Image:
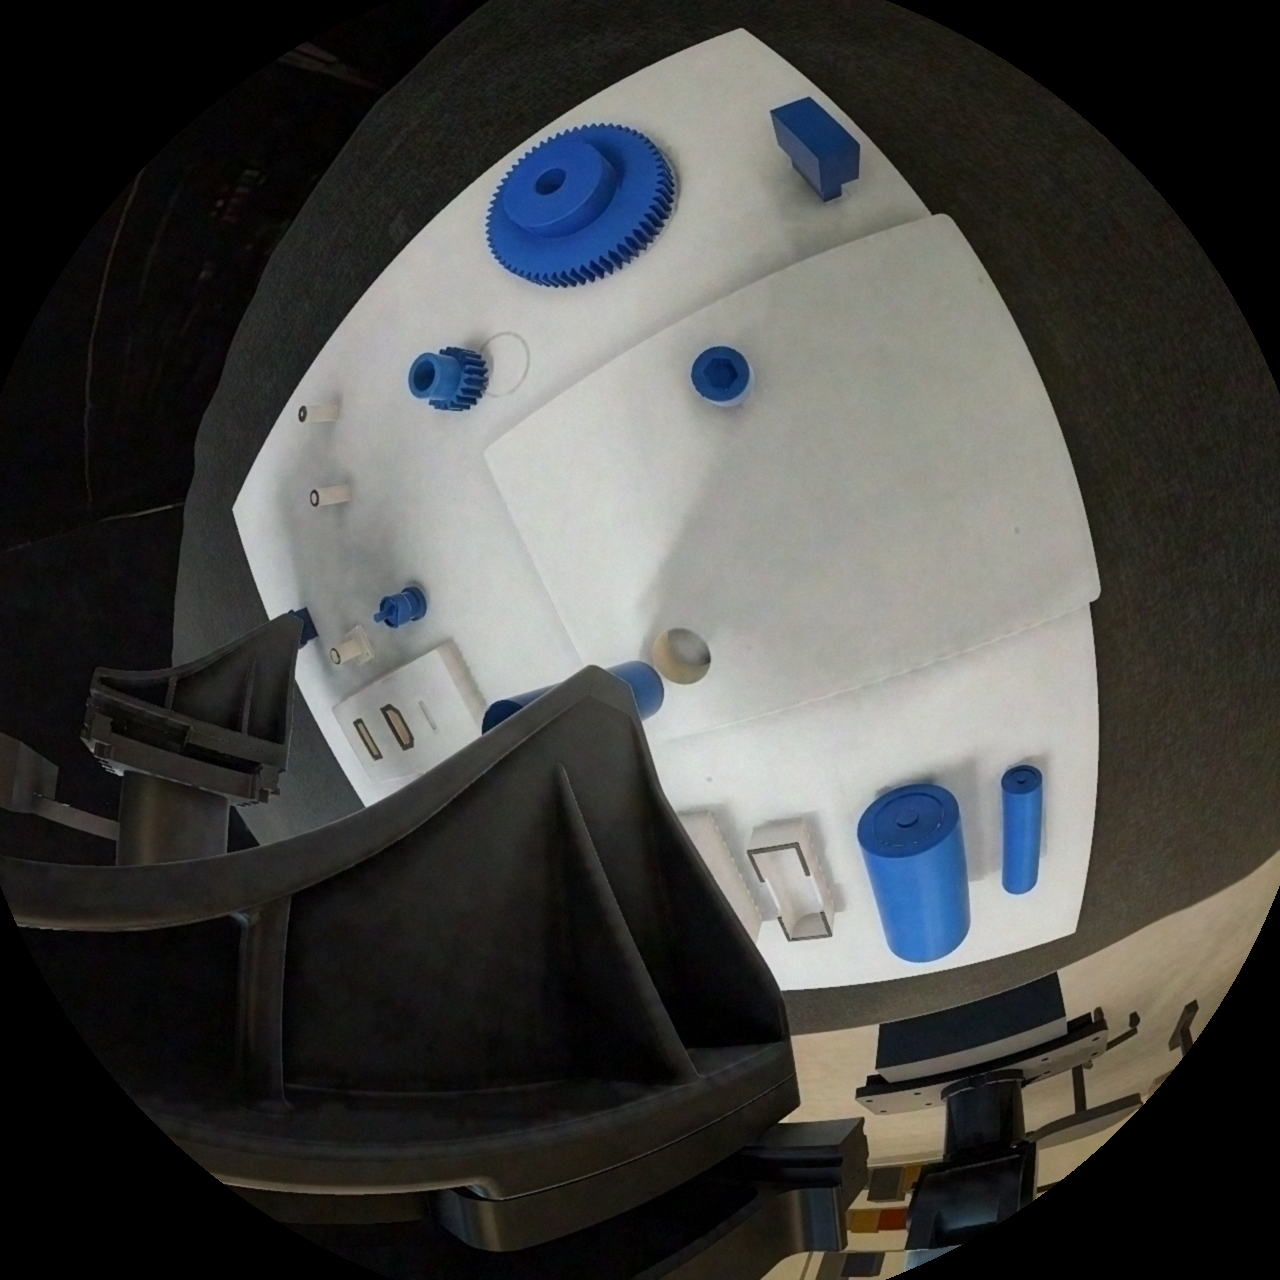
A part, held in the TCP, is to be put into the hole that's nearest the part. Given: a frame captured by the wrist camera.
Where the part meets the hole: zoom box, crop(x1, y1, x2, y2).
crop(550, 570, 740, 760)
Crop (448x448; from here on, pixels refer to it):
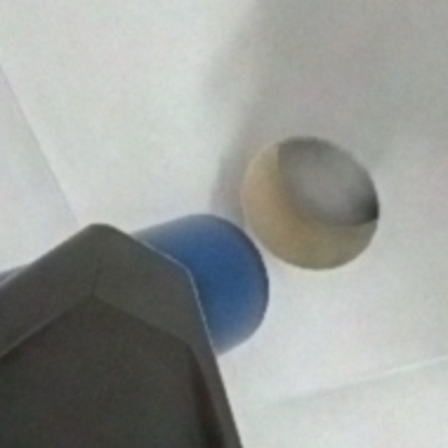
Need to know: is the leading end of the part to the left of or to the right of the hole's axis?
Left
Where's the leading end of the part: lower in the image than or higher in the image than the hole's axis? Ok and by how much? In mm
6.0 mm lower
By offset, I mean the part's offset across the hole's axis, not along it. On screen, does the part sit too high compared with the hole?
No
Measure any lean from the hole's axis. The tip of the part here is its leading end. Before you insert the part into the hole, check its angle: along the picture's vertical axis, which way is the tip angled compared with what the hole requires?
Down
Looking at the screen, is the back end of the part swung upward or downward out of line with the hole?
upward
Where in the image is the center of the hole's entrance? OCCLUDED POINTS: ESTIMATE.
[309, 205]
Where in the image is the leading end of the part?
[207, 282]
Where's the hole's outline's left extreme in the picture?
[241, 195]
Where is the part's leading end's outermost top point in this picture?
[214, 214]
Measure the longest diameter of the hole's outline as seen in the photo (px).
142
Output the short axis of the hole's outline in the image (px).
126
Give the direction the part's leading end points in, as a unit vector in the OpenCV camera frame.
[0.47, -0.11, 0.88]
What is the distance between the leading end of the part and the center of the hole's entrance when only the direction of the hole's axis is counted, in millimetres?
12.2
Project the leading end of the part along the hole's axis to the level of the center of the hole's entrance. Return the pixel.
[243, 240]
